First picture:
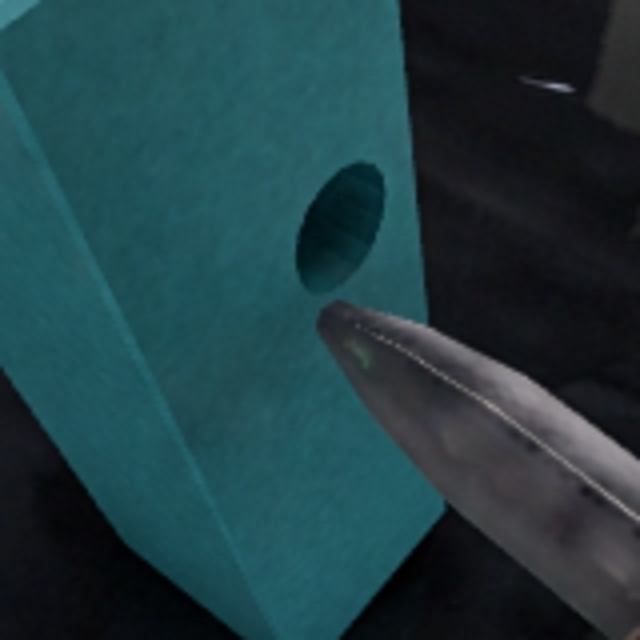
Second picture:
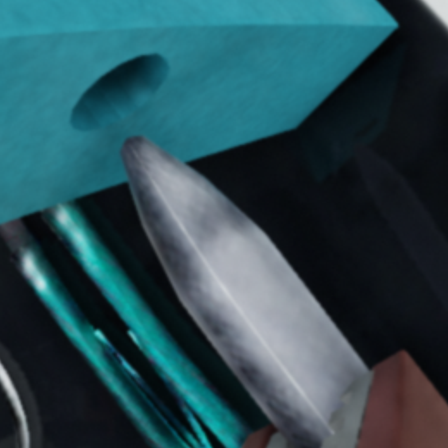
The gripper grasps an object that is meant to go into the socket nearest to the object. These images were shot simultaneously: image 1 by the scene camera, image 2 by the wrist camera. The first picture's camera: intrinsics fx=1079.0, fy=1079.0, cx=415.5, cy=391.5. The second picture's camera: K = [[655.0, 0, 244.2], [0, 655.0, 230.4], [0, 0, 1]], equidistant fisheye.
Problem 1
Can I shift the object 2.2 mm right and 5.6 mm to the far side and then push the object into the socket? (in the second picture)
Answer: No. That move goes the wrong way. Tilt the object's rear end 7° to the near side, pivoting on its leading end. Move the object 2.2 mm right and 5.6 mm to the near side. Then guide it straight in.
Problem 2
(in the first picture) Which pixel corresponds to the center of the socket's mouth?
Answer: x=341, y=229
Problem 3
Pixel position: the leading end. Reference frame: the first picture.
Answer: x=320, y=309
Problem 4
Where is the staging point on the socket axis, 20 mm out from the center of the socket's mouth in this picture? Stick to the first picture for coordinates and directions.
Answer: x=564, y=357
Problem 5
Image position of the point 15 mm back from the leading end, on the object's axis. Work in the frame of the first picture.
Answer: x=469, y=431
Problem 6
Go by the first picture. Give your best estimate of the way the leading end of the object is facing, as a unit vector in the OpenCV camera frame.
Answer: [-0.73, -0.60, 0.32]
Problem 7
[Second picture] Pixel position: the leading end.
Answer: x=125, y=137
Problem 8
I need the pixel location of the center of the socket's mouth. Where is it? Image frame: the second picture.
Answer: x=121, y=93
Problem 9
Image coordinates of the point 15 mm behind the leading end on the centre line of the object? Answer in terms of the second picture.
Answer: x=215, y=256
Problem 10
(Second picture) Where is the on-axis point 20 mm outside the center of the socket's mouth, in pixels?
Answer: x=253, y=264
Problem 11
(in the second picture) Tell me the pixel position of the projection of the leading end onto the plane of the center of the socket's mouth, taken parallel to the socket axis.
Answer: x=116, y=124
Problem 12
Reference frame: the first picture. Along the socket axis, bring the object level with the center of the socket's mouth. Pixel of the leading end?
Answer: x=303, y=298
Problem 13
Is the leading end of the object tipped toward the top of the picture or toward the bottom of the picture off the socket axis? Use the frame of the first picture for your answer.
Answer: Up
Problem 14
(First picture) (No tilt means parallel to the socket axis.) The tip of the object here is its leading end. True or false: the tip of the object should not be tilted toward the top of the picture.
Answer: True
